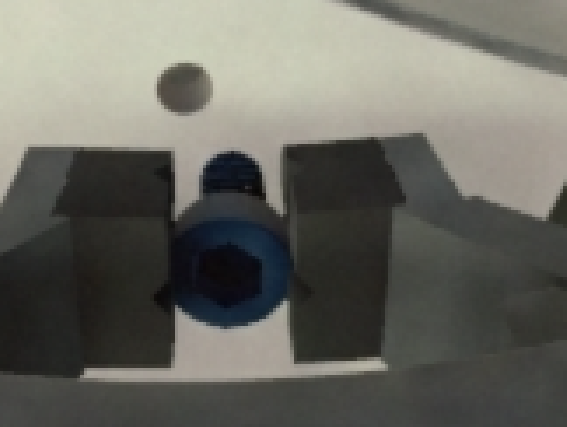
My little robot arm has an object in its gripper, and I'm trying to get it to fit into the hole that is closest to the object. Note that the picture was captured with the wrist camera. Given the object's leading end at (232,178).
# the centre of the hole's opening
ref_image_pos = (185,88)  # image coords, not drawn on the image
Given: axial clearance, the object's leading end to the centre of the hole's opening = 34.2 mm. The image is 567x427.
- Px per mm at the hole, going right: 6.1
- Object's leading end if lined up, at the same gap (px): (203,178)
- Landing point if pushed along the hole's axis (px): (208,88)
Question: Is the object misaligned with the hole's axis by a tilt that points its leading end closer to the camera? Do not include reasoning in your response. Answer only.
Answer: No
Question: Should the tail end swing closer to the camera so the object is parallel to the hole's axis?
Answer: No
